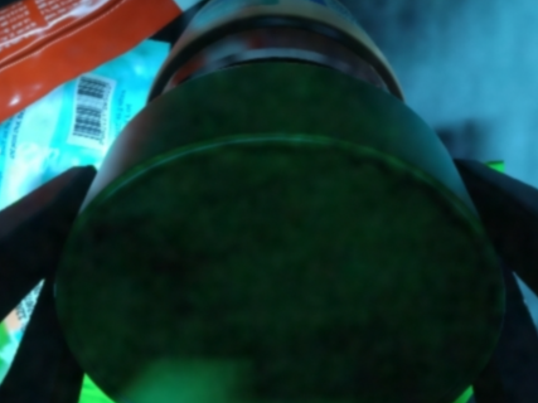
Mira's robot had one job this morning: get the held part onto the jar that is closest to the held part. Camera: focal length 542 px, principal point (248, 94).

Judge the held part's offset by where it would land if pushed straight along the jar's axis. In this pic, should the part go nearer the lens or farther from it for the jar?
Nearer

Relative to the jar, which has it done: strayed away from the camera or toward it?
away

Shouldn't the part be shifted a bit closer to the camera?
Yes

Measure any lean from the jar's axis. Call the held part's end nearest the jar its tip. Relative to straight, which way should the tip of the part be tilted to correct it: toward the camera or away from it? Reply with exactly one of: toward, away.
away

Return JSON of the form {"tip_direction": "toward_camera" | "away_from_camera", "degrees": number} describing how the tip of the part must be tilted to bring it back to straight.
{"tip_direction": "away_from_camera", "degrees": 7}
